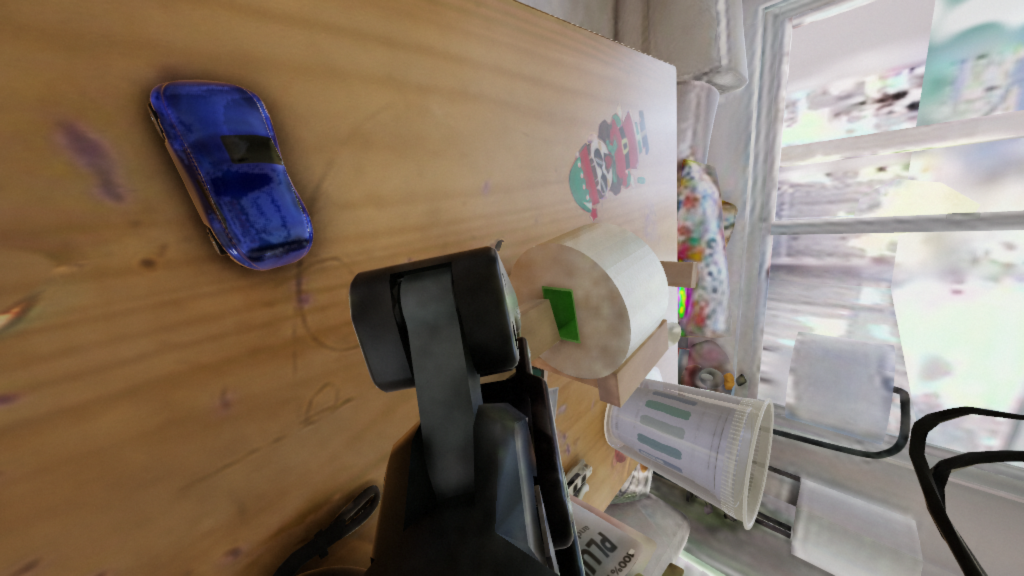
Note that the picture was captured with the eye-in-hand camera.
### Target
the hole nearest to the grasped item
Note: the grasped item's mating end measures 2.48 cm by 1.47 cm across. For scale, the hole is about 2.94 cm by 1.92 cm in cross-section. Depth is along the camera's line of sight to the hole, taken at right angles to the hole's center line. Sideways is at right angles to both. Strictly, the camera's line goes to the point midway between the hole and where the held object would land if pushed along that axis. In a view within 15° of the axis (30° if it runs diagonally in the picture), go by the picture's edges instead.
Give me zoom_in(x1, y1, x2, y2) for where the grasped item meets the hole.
zoom_in(500, 250, 600, 350)
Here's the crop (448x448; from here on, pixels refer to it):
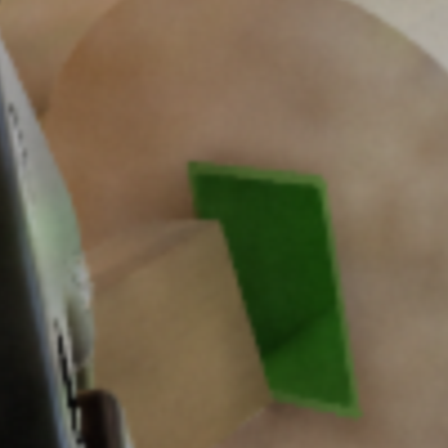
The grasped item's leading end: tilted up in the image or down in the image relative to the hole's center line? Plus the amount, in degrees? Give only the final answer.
0°
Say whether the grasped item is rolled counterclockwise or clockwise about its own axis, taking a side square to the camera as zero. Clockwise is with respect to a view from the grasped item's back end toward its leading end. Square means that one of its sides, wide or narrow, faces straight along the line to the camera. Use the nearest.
Clockwise
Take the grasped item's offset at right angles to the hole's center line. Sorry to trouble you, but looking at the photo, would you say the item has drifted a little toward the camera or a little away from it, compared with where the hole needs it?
away
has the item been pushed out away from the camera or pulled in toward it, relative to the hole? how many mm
pushed out away from the camera, 8.3 mm
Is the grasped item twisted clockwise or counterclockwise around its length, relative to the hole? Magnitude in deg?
8° counterclockwise
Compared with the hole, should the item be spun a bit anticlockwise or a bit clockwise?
clockwise
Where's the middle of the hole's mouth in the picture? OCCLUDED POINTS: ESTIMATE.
x=272, y=288
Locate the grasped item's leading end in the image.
x=205, y=310
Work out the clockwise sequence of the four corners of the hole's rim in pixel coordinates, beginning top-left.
x=193, y=172, x=319, y=186, x=353, y=408, x=230, y=380
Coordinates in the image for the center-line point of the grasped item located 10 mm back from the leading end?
x=154, y=343
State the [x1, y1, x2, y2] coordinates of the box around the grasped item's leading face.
[136, 217, 275, 402]
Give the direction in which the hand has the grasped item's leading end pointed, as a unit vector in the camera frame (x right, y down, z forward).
[0.68, -0.35, 0.64]
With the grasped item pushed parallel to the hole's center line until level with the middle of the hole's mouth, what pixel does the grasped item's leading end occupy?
x=223, y=298
